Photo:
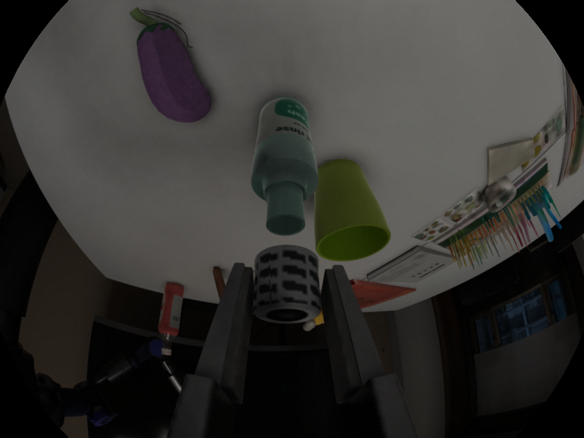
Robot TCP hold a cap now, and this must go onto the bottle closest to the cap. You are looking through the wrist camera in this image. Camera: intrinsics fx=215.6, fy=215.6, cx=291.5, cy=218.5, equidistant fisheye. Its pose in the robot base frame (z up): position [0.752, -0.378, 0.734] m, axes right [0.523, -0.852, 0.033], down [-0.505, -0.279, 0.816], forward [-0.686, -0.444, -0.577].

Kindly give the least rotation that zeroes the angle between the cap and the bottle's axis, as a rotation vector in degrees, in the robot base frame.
[5, -7, 0]
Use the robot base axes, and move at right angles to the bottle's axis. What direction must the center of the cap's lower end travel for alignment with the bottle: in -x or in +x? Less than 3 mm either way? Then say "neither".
-x
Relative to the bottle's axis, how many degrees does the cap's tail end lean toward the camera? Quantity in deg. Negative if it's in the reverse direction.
8
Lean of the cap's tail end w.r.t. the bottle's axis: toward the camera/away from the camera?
toward
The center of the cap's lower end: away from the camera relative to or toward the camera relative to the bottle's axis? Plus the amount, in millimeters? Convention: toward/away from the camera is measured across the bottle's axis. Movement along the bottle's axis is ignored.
toward, 7 mm
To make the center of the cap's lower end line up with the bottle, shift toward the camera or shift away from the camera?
away
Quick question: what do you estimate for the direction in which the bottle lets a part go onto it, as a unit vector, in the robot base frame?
[0.00, 0.00, -1.00]
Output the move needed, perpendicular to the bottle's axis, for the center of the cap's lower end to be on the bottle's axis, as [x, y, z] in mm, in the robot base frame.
[-5.9, -3.4, 0.0]
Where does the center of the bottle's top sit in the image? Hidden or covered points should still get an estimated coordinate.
(285, 225)
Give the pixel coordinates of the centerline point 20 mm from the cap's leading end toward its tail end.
(287, 307)
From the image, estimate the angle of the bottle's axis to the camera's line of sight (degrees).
57°
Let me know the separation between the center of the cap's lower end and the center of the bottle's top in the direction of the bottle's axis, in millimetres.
24 mm
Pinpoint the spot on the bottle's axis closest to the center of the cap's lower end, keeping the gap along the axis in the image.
(286, 269)
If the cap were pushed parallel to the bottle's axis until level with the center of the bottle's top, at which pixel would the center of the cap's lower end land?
(285, 217)
